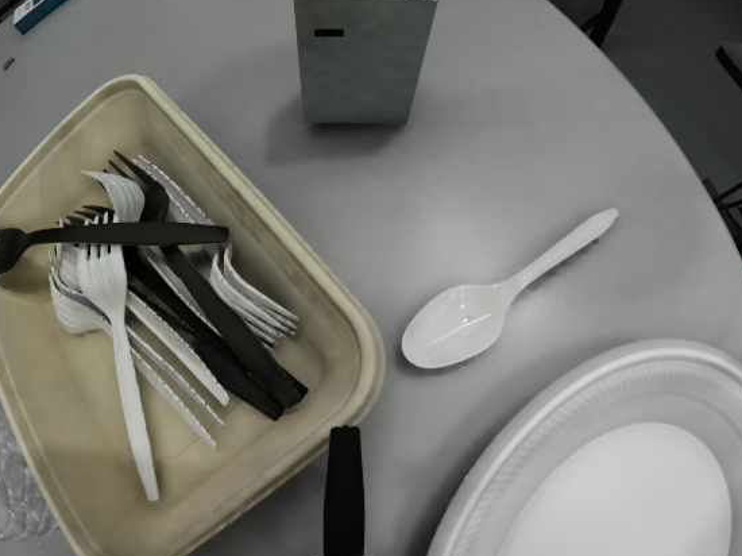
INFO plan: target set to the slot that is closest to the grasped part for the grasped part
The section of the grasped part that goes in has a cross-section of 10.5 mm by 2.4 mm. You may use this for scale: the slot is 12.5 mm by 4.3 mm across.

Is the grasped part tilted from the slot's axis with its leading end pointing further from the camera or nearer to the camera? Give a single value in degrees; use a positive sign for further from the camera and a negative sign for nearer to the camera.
-12
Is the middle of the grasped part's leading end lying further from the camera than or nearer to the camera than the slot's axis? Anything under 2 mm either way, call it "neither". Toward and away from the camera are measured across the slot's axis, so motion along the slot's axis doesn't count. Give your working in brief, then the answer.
Leading end at (345, 424), slot at (329, 32)
Gap along the axis ≈ 150.8 mm
Pushed straight in, it lands at (339, 27)
Its miss has a component of 5.1 px nearer to the camera
Scale that way ≈ 1.79 px/mm
Offset = 5.1 / 1.79 = 2.8 mm
Answer: Nearer
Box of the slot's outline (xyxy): [313, 29, 344, 36]
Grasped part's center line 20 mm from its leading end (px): (345, 494)
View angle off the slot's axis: 37 degrees
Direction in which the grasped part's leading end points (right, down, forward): [-0.02, -1.00, -0.08]
